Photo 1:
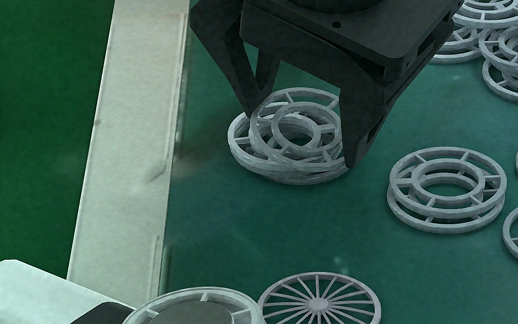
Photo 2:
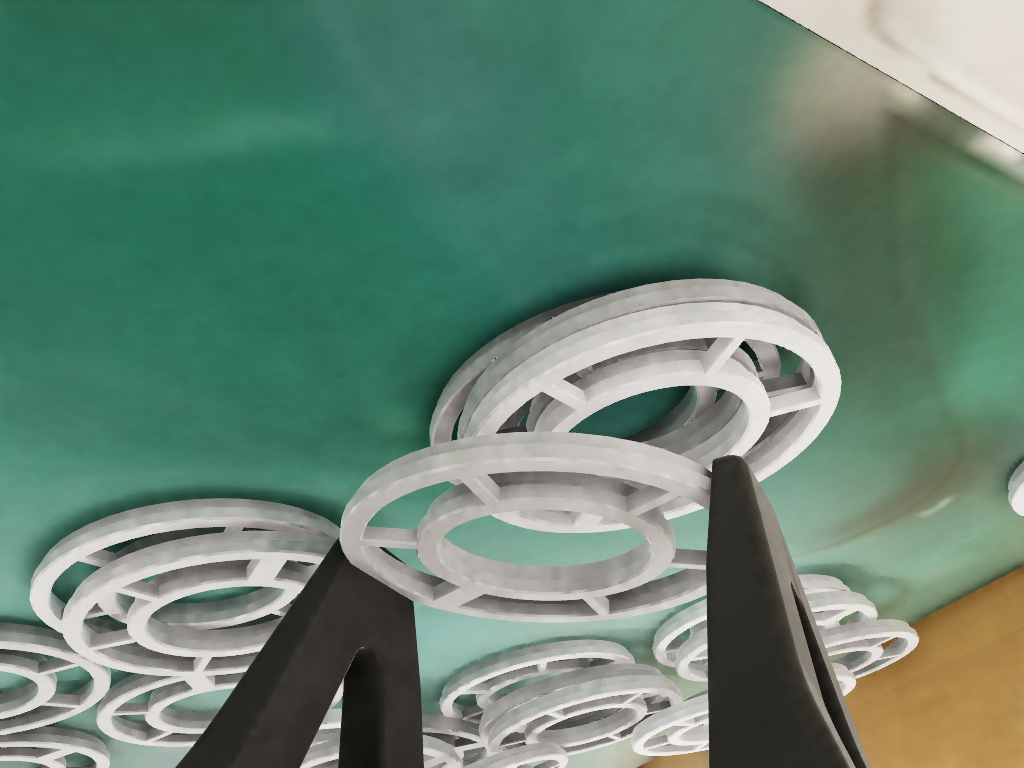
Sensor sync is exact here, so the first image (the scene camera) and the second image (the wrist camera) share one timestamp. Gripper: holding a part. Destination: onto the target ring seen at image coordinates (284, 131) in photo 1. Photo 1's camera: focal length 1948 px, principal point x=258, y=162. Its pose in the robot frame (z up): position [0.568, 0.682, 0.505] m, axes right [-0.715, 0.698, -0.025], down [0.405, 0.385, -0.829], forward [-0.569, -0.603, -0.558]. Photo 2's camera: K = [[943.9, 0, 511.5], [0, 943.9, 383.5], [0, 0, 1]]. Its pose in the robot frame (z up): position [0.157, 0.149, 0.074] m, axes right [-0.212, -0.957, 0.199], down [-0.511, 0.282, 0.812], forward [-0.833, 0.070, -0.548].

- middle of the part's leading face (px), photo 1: x=307, y=133
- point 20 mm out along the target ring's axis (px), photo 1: x=283, y=95
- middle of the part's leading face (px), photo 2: x=545, y=524
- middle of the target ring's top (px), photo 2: x=652, y=446
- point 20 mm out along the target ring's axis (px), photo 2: x=697, y=582
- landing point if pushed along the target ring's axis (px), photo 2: x=532, y=474
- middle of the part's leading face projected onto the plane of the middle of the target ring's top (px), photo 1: x=307, y=147
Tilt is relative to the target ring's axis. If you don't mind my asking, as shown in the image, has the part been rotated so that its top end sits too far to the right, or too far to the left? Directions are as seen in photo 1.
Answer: Its top end sits 8° too far to the right.
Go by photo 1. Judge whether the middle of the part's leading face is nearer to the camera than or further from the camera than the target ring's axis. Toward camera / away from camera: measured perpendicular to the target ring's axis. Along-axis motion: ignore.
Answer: nearer
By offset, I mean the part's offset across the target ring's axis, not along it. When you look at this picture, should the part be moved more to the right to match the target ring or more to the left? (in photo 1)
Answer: left
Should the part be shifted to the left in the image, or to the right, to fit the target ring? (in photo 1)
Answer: It should be shifted to the left.
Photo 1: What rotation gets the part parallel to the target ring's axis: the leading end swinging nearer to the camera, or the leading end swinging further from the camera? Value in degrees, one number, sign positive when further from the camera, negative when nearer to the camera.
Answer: -10
